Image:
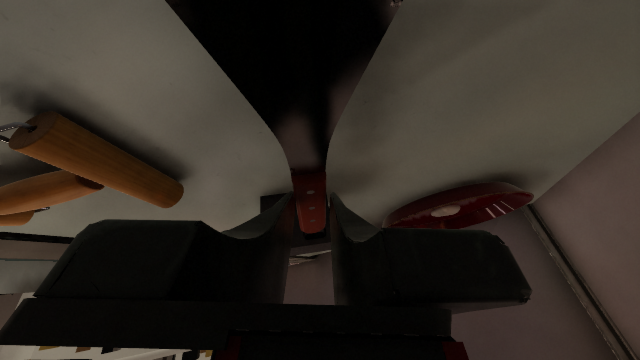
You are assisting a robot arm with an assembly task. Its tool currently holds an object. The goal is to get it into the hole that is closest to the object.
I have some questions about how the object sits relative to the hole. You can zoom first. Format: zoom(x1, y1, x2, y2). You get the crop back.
zoom(270, 180, 370, 280)
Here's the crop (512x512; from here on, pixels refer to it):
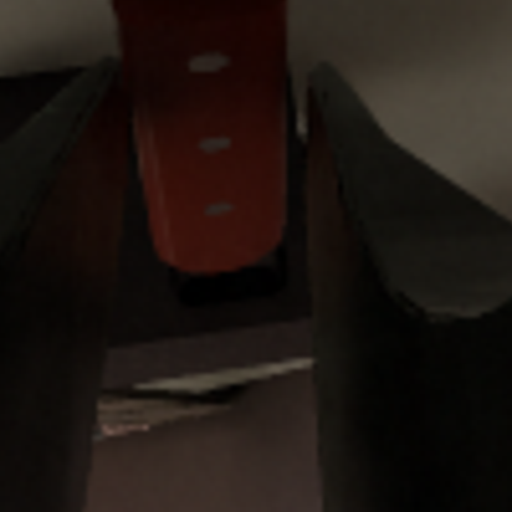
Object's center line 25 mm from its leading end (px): (215, 200)
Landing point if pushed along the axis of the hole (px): (222, 279)
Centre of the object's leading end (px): (218, 237)
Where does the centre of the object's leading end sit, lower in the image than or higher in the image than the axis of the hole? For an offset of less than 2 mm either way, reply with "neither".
Lower
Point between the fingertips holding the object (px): (207, 50)
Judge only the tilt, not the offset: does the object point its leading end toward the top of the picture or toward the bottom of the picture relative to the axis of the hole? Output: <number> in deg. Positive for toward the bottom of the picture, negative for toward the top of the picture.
1
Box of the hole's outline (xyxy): [168, 228, 288, 306]
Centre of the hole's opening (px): (228, 266)
